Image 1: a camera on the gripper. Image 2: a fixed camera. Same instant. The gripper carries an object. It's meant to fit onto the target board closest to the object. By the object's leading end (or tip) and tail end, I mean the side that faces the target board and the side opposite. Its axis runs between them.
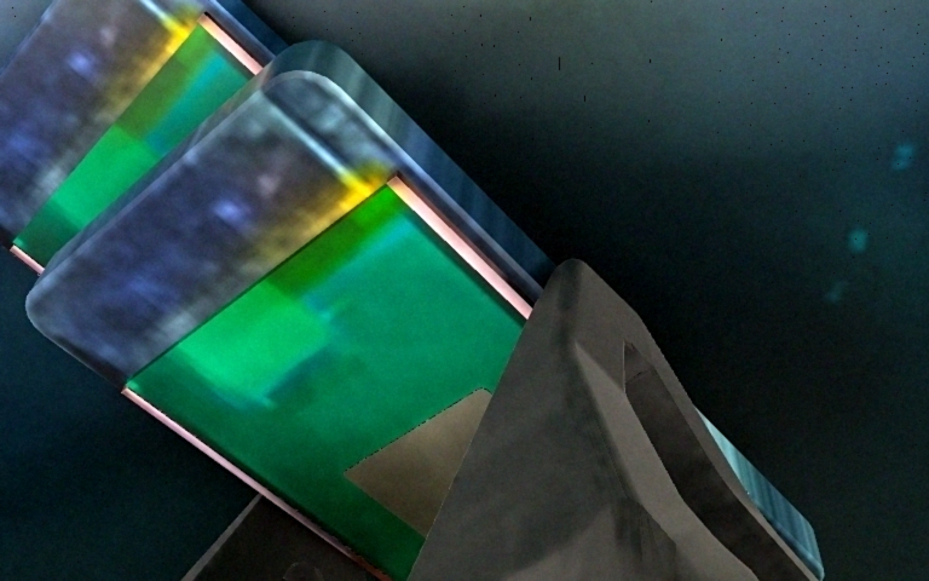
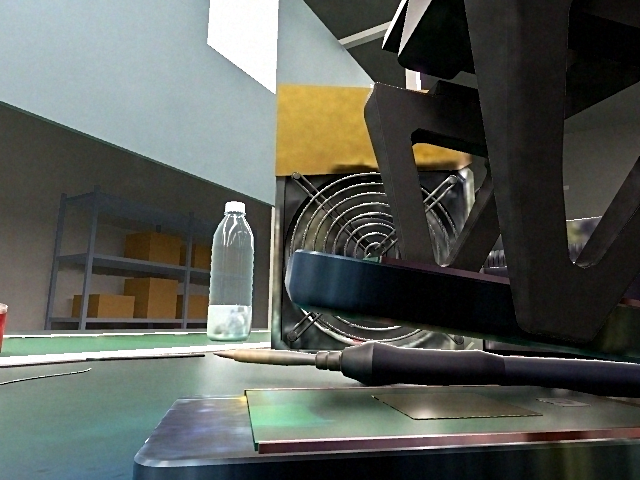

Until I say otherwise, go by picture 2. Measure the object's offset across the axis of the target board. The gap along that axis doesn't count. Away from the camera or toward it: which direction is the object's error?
Away from the camera.

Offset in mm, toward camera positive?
-22.8 mm

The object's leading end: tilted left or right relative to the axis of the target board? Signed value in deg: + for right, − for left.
-10.1

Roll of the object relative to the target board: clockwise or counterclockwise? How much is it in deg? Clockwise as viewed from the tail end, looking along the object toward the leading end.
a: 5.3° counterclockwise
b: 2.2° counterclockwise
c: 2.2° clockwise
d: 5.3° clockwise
d

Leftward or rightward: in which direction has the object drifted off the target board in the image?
Rightward

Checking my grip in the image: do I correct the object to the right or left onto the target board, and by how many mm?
Left, 12.0 mm

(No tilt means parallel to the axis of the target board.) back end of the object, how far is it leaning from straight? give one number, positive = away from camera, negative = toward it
-2.8°

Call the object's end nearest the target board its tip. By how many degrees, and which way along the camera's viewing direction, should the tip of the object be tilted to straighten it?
2.8° toward the camera
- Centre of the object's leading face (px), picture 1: [461, 399]
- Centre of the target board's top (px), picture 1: [310, 316]
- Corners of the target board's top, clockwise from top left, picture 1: [202, 11], [610, 382], [394, 552], [4, 248]
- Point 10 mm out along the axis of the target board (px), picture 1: [298, 347]
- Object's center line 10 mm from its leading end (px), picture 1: [457, 448]
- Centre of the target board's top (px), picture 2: [440, 403]
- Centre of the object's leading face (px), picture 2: [489, 332]
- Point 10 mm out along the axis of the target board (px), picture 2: [439, 356]
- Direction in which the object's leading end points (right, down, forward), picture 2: [-0.16, 0.98, -0.08]
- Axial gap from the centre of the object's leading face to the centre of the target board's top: 14.9 mm
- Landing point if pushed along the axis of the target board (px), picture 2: [492, 391]
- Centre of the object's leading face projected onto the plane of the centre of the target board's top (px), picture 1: [467, 348]
